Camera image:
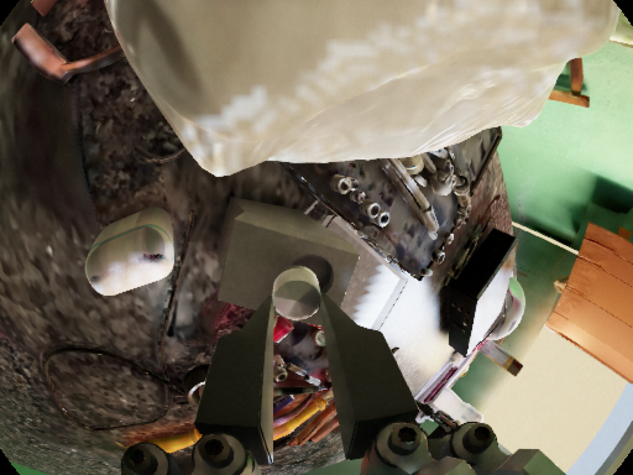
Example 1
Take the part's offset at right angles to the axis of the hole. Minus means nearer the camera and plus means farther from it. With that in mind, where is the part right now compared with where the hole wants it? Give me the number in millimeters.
-4.7 mm

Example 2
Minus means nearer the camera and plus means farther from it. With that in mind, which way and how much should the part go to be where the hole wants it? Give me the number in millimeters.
+4.7 mm

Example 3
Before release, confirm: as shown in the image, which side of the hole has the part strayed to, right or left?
Left

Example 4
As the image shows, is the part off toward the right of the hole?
No

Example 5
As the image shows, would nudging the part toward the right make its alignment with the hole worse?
No
